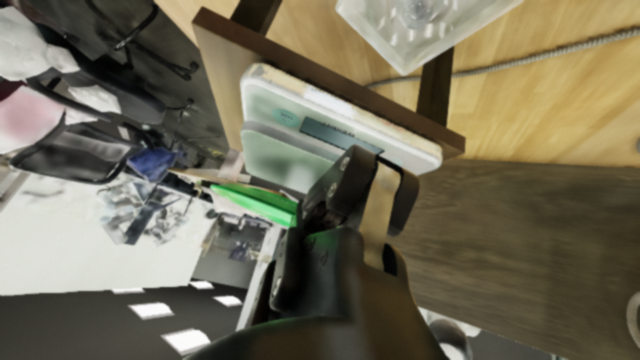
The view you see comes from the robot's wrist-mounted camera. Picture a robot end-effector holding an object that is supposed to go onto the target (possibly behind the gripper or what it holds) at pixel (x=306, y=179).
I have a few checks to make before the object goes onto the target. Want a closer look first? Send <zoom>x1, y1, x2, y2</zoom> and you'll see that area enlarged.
<zoom>190, 10, 470, 290</zoom>
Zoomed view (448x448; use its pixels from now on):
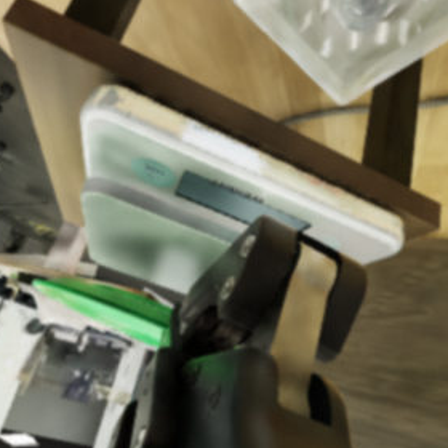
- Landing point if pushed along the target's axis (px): x=181, y=271
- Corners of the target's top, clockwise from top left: x=77, y=185, x=338, y=287, x=240, y=313, x=89, y=261
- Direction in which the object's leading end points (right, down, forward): [0.37, -0.88, 0.31]
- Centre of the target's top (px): x=187, y=271

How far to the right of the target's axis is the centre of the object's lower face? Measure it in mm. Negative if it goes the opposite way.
-4
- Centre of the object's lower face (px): x=165, y=320
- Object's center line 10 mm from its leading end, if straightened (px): x=161, y=333
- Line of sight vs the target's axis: 73 degrees
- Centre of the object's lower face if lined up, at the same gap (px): x=171, y=321

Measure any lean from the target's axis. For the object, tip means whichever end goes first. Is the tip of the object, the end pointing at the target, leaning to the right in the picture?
Yes

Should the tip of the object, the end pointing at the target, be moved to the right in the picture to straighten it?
No

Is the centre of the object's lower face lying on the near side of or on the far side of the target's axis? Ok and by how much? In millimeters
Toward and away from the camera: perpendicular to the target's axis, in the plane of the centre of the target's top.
Hard to tell from this view: somewhere between 11 mm to the near side and 7 mm to the far side. A closer look or another angle would help.
